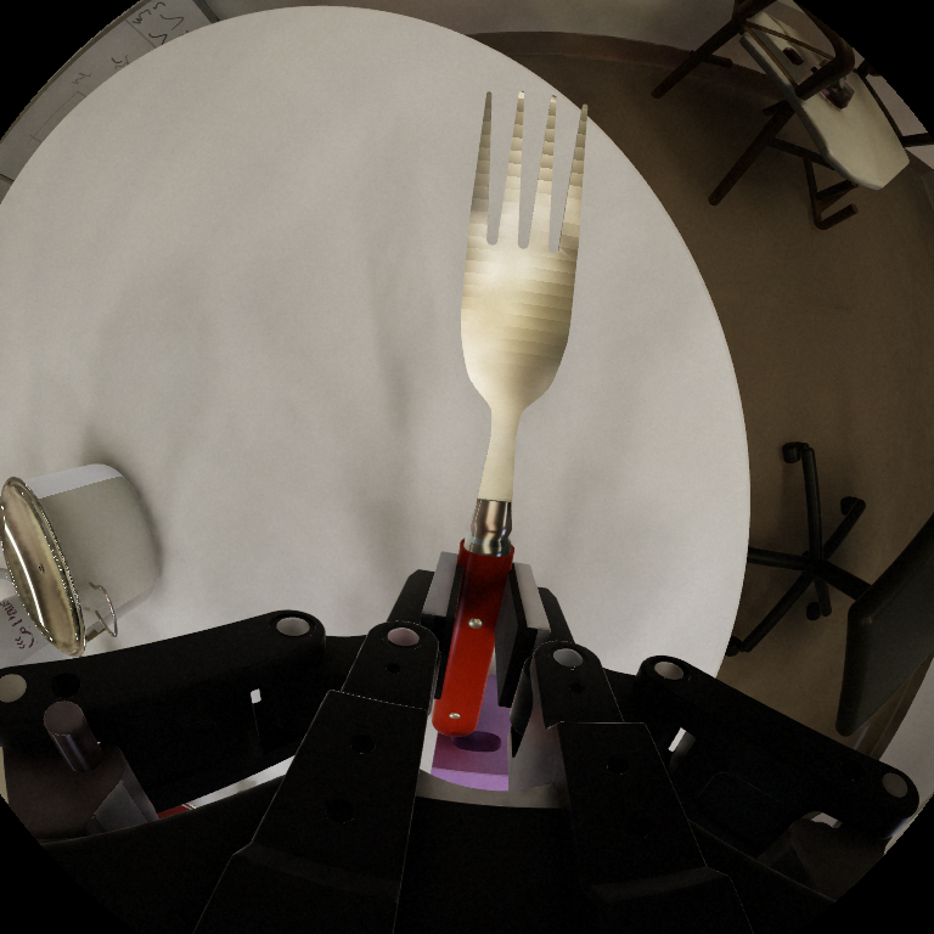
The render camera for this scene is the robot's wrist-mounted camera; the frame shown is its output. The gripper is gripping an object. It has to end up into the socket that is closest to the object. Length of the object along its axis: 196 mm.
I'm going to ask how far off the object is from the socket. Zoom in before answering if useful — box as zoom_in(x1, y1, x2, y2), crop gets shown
zoom_in(360, 590, 560, 790)
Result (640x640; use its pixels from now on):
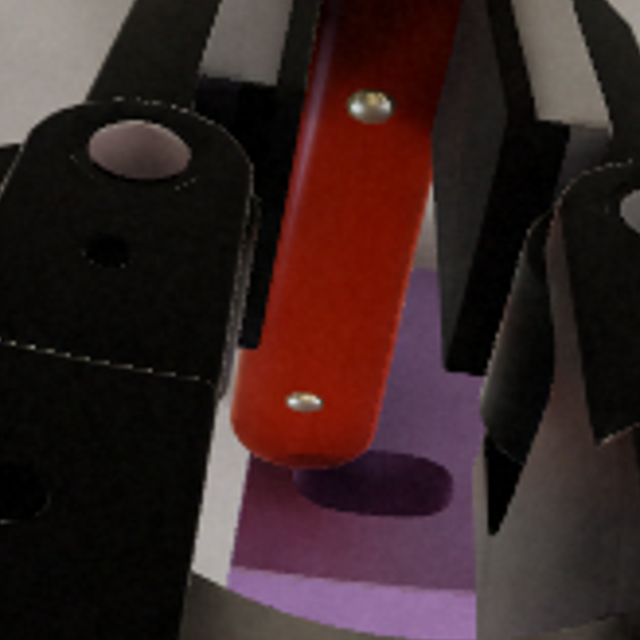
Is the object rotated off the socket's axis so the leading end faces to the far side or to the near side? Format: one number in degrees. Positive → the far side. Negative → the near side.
11
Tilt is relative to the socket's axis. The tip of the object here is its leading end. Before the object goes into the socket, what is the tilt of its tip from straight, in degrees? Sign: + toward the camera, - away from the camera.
-11°
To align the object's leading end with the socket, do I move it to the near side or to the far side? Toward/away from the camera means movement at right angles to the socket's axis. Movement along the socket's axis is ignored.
near side
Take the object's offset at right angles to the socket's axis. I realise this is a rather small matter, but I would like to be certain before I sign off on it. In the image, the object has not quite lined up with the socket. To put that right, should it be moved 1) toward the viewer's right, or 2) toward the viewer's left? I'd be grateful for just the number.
1
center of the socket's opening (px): (374, 482)
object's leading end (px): (297, 454)
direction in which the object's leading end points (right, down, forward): [-0.10, 0.93, 0.35]
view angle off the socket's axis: 41°
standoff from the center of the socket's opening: 0.5 mm
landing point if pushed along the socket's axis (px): (296, 456)
